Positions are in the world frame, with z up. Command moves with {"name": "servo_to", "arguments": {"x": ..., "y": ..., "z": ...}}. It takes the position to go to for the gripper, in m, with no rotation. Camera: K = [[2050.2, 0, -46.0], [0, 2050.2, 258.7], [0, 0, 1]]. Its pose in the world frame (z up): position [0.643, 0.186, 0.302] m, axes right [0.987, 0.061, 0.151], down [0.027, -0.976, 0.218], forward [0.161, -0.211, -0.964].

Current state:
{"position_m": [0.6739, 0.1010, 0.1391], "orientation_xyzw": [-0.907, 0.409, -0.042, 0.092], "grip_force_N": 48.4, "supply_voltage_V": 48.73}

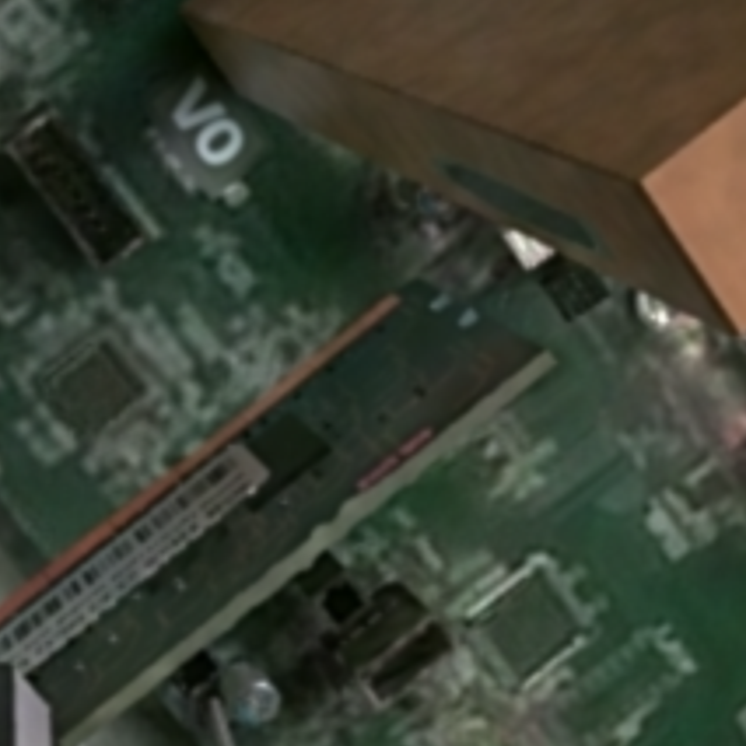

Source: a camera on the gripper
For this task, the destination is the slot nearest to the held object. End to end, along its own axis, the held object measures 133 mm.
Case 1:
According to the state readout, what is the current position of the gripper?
[0.6739, 0.1010, 0.1391]
